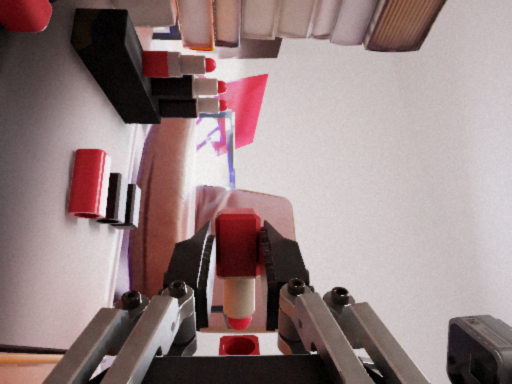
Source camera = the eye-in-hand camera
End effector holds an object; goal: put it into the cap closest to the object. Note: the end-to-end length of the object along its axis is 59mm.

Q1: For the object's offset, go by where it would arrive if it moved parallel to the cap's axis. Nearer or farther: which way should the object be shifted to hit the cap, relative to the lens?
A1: Farther
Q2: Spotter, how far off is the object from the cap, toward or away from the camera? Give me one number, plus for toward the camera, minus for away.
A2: +4.4 mm
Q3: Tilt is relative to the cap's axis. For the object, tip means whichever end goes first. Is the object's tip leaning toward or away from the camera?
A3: It's leaning toward the camera.
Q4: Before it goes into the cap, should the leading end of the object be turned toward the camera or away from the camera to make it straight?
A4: away
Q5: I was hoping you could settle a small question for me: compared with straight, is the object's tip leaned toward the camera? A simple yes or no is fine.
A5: Yes
